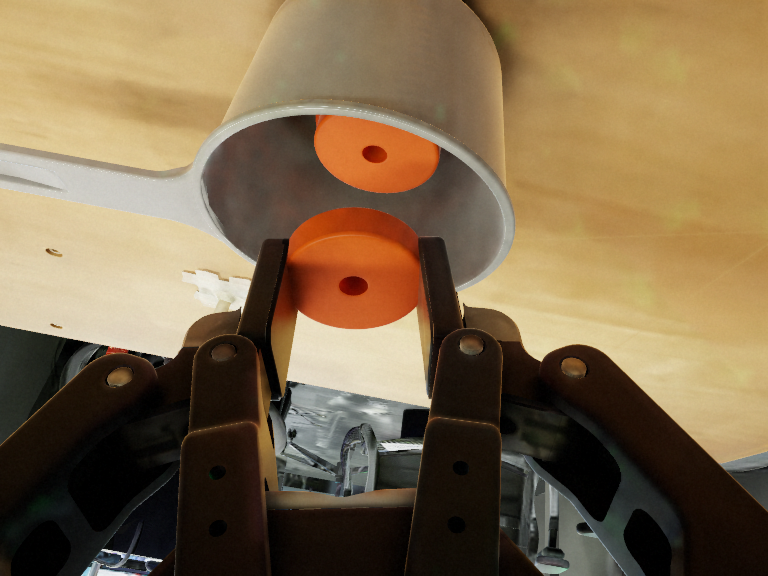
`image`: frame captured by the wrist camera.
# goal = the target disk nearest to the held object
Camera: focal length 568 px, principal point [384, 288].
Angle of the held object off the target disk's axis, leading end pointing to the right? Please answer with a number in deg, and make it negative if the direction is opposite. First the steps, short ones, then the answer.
Leading end at [355, 258]
10 mm back along its center line: [354, 287]
If it were straight, that would be at [349, 291]
The difference has a component of 4.7 px to the right
At about 3.91 px/mm, that's 4.7 / 3.91 = 1.2 mm
Its rear end leans asin(1.2 / 10) = 7° that way, so its leading end points to the left
Final answer: -7

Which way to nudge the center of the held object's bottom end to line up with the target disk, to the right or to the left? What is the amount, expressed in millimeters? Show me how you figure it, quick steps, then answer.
Leading end at [355, 258], target disk at [376, 154]
Gap along the axis ≈ 34.5 mm
Pushed straight on, it lands at [374, 160]
Its miss has a component of 0.1 px to the left
Scale that way ≈ 3.42 px/mm
Offset = 0.1 / 3.42 = 0.0 mm
Final answer: 0.0 mm

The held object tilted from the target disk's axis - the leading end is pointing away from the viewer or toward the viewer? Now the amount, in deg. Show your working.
If it were straight, the held object would be seen about 59° from end-on
It's seen about 45° from end-on
Its rear end leans 59 - 45 = 14° toward the viewer, so its leading end points away from the viewer
Final answer: away, 14°

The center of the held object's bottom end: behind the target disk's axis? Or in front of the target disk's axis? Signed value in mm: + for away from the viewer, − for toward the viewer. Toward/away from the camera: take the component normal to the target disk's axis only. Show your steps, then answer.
Leading end at [355, 258], target disk at [376, 154]
Gap along the axis ≈ 34.5 mm
Pushed straight on, it lands at [374, 160]
Its miss has a component of 5.8 px away from the viewer
Scale that way ≈ 2.29 px/mm
Offset = 5.8 / 2.29 = 2.5 mm
Final answer: 2.5
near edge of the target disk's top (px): [385, 107]
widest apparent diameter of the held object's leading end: 139 px
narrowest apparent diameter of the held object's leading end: 98 px
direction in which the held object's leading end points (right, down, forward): [-0.02, -0.75, 0.66]
